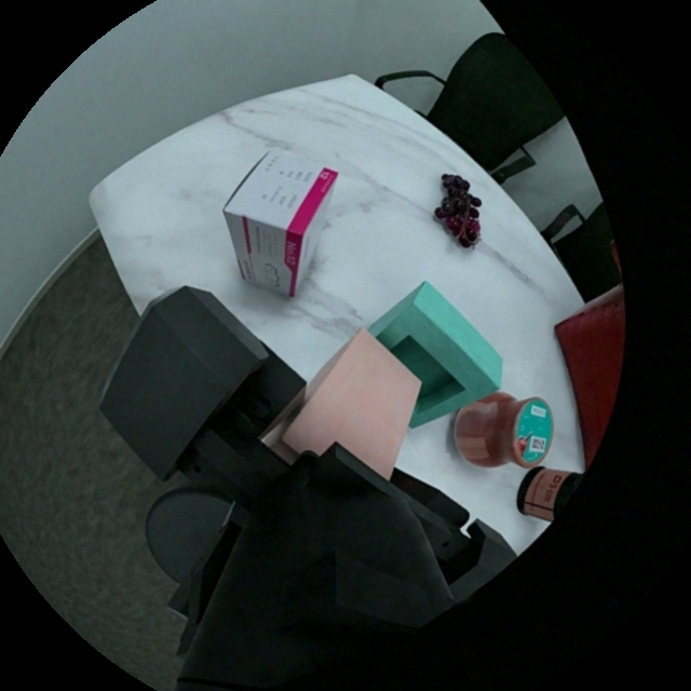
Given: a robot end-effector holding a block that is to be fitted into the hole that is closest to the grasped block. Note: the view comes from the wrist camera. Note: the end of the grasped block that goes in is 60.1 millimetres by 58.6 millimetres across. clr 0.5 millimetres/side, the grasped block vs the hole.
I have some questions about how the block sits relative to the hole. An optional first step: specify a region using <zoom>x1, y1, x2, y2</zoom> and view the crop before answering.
<zoom>230, 210, 510, 490</zoom>
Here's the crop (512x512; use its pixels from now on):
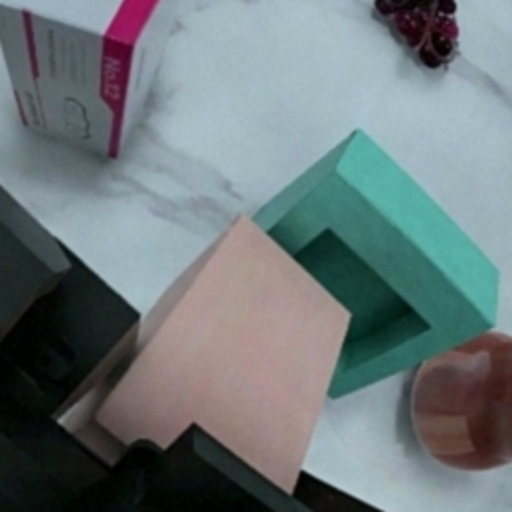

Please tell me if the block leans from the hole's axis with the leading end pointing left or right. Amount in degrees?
Left, 3°

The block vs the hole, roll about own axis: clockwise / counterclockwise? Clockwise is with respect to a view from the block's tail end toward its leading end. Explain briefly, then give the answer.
Across its leading end, its midline runs from (201, 252) to (305, 345)
Matched to the hole, that would run from (200, 253) to (306, 344)
So it's rolled about 2° clockwise
So: Clockwise

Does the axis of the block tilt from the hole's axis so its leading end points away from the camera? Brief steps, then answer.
Leading end at (255, 300)
50 mm back along its center line: (208, 384)
If it were straight, that would be at (198, 390)
The difference has a component of 8.6 px towards the camera
At about 1.33 px/mm, that's 8.6 / 1.33 = 6.5 mm
Its tail end leans asin(6.5 / 50) = 7° that way, so its leading end points away from the camera
So: Yes

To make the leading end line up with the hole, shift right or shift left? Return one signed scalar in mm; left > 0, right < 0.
-32.2

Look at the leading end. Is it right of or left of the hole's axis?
Left
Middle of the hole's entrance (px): (335, 310)
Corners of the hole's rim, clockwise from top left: (245, 293), (327, 226), (434, 327), (339, 374)
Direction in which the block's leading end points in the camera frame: [0.39, -0.52, 0.76]
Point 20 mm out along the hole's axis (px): (320, 344)
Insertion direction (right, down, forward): [0.46, -0.59, 0.67]
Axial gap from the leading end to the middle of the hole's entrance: 11.2 mm
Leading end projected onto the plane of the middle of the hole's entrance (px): (265, 283)
